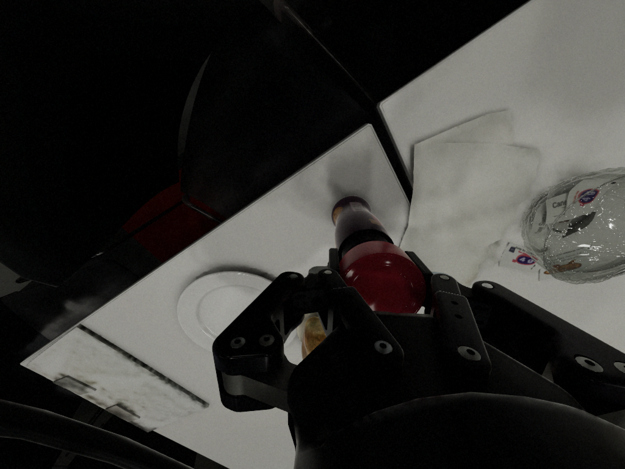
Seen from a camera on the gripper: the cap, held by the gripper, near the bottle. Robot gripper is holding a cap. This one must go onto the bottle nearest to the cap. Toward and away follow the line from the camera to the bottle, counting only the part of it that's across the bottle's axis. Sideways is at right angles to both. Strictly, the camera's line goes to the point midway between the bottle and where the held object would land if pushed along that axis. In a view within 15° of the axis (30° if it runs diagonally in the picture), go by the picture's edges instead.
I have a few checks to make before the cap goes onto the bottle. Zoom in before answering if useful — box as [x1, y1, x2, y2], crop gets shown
[310, 240, 450, 380]
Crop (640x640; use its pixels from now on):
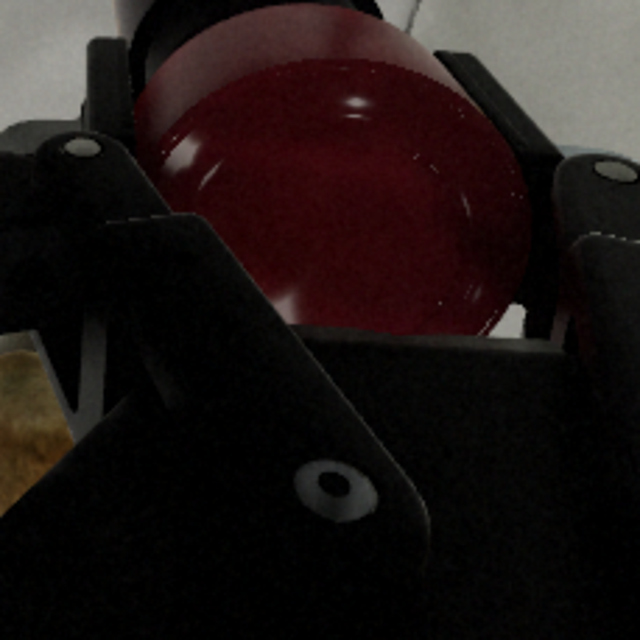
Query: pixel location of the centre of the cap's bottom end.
(294, 165)
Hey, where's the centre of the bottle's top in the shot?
(270, 101)
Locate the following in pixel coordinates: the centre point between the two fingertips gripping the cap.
(269, 91)
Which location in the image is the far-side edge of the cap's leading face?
(346, 304)
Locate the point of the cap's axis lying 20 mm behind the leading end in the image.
(323, 240)
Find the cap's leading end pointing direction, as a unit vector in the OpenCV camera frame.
[0.08, -0.30, 0.95]
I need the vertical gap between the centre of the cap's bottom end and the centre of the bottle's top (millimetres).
32.9 mm
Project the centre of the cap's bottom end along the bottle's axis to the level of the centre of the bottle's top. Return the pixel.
(250, 47)
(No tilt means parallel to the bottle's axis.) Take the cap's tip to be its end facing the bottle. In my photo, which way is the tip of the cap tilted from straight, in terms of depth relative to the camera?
Away from the camera
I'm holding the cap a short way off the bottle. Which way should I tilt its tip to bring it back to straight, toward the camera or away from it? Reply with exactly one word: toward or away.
toward
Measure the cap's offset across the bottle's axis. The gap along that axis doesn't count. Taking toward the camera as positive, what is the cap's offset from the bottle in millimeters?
12.1 mm
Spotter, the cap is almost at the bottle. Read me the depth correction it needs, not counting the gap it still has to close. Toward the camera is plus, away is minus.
-12.1 mm
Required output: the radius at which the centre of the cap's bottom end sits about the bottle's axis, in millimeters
12.1 mm
